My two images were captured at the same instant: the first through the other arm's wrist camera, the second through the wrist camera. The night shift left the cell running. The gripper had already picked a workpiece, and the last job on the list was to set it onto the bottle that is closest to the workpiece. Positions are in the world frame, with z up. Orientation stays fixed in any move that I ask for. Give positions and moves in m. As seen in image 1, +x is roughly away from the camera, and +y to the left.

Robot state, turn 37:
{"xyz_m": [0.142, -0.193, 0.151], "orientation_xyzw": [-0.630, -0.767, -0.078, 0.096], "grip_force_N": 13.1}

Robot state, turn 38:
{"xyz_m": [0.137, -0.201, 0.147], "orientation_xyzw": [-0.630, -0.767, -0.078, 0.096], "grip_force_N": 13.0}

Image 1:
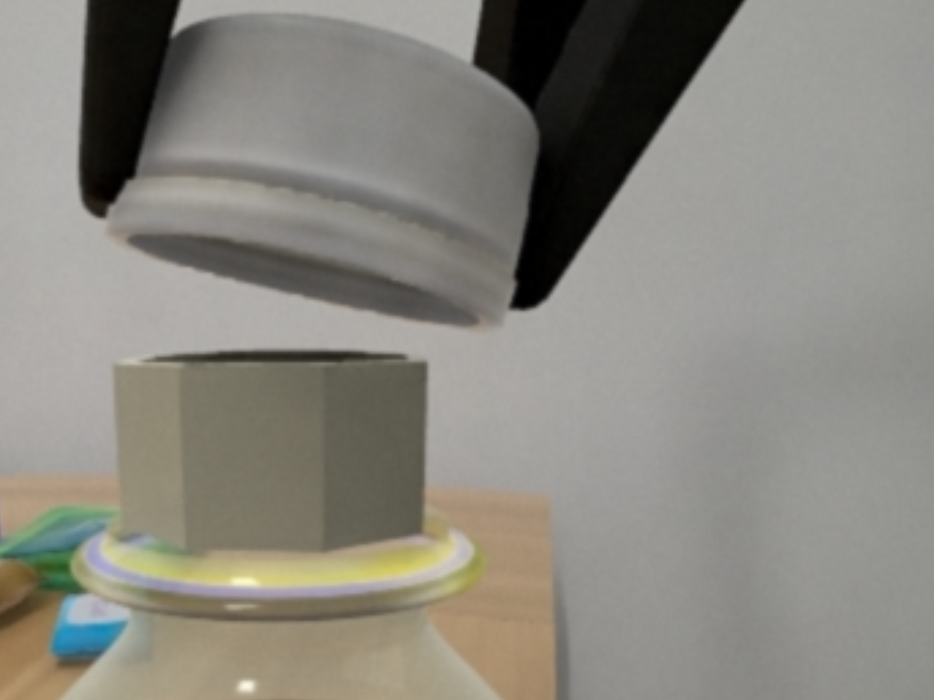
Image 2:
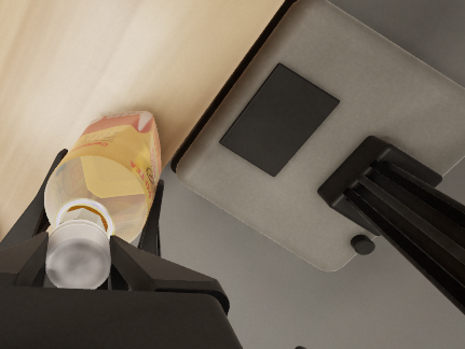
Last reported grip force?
13.0 N
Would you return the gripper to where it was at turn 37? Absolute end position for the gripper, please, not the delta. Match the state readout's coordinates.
[0.142, -0.193, 0.151]
